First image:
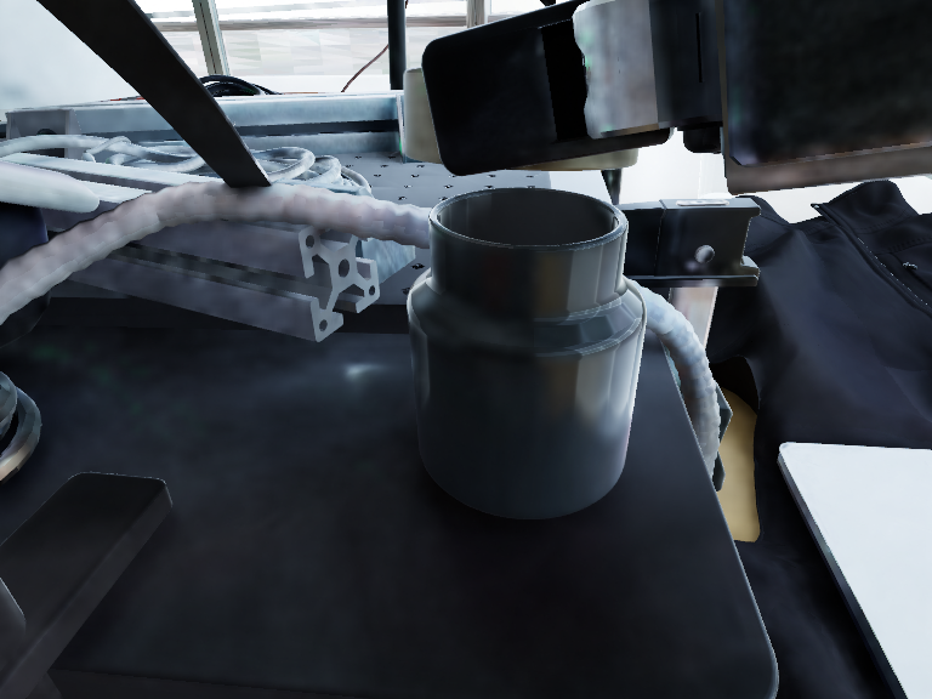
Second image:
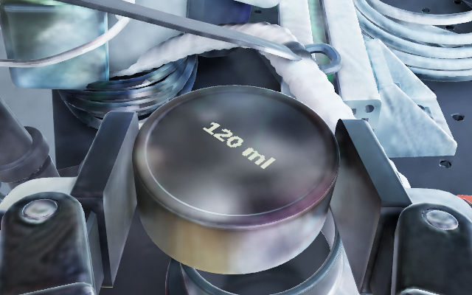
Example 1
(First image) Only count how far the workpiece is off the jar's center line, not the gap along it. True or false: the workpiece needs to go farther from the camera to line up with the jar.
True
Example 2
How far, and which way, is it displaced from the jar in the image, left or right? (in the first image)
2.0 mm left
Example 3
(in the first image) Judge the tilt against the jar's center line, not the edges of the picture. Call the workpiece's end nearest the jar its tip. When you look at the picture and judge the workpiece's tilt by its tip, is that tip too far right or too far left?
The tip is too far left.
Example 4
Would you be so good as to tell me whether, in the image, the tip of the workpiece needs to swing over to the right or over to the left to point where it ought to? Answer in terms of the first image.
It needs to swing 2° over to the right.
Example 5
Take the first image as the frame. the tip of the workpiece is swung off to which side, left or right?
left
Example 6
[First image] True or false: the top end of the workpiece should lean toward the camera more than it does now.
True
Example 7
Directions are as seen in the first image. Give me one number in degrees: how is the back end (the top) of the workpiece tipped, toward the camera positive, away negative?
-8°
